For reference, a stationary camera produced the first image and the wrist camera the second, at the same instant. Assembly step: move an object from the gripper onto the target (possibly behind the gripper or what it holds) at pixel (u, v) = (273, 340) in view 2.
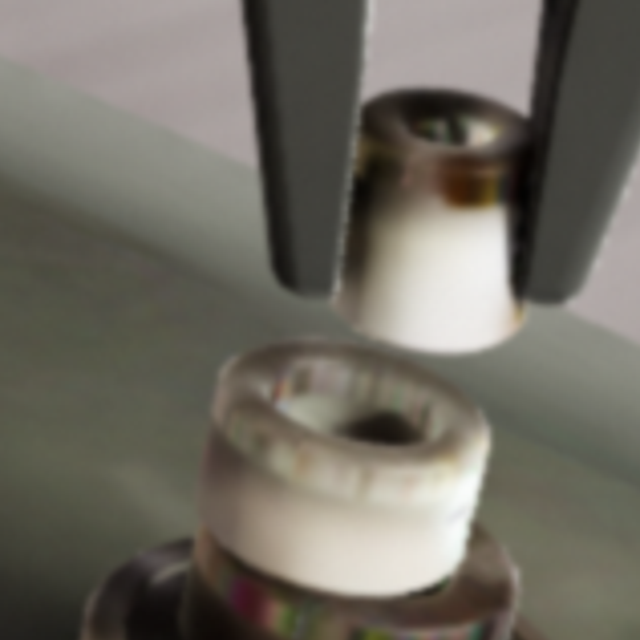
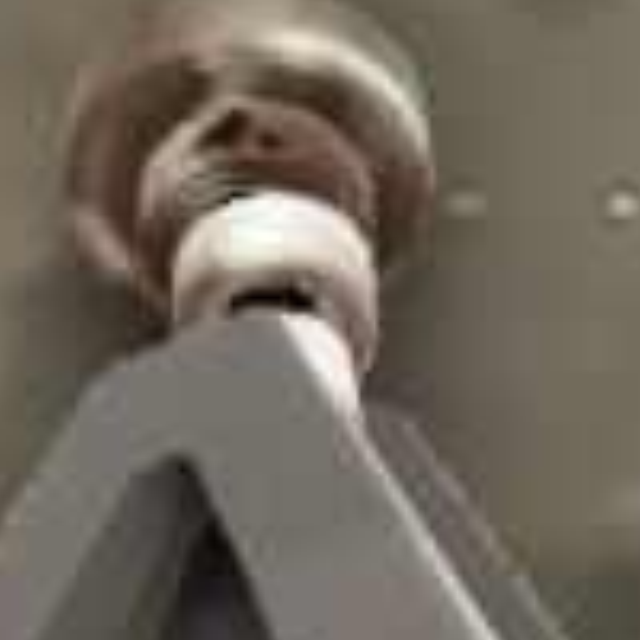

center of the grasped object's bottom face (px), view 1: x=423, y=315
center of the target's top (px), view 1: x=357, y=395
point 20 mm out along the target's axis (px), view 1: x=430, y=78
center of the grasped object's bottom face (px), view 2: x=273, y=363
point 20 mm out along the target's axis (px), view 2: x=274, y=515
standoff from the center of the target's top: 6.4 mm
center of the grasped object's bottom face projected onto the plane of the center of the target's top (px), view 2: x=273, y=310
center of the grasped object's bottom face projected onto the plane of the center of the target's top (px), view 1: x=400, y=415

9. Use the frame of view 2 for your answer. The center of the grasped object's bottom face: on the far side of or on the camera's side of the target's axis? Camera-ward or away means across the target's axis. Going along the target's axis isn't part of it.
camera's side

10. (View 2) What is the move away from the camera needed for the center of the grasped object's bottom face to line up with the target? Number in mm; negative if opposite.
2.9

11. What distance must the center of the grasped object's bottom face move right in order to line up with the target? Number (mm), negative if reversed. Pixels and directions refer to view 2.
0.0

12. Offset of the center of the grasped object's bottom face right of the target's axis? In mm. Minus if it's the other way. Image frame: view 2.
0.0

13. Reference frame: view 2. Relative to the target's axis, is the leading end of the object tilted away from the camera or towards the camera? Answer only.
towards

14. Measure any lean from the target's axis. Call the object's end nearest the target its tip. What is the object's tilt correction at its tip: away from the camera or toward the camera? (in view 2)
The tip needs 4° away from the camera.
